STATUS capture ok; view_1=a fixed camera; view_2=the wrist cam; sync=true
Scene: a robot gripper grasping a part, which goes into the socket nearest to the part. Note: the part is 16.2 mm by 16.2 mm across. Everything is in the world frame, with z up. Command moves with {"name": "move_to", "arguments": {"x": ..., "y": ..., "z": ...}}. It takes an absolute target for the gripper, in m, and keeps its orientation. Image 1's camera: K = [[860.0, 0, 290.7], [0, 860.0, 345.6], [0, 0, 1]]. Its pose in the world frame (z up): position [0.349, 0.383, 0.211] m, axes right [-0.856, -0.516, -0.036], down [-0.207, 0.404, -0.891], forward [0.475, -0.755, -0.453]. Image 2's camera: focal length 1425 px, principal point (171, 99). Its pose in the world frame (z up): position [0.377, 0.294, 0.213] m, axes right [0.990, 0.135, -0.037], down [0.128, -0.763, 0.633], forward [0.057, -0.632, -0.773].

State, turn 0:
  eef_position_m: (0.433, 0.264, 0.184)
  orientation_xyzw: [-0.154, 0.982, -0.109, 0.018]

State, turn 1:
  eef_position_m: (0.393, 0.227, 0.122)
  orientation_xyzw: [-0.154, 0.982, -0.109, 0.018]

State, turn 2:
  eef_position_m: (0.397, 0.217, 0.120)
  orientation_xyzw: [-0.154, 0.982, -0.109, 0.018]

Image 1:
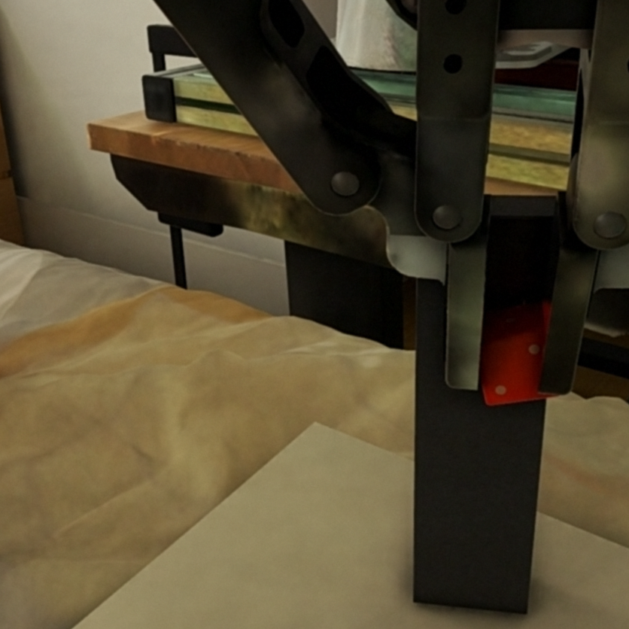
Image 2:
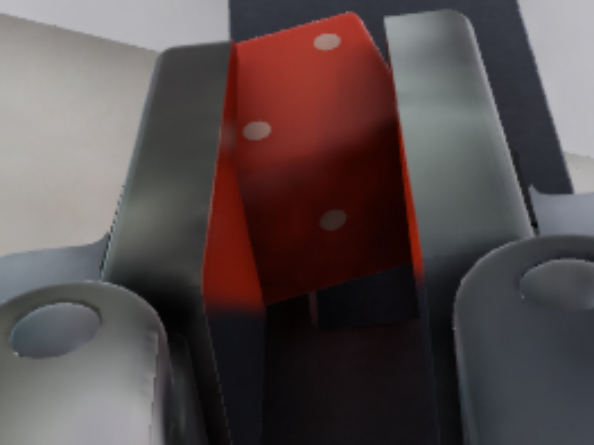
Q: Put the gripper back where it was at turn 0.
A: {"name": "move_to", "arguments": {"x": 0.433, "y": 0.264, "z": 0.184}}

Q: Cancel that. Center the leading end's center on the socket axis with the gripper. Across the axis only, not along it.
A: {"name": "move_to", "arguments": {"x": 0.404, "y": 0.219, "z": 0.119}}

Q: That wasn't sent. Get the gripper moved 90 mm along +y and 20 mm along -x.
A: {"name": "move_to", "arguments": {"x": 0.377, "y": 0.307, "z": 0.120}}
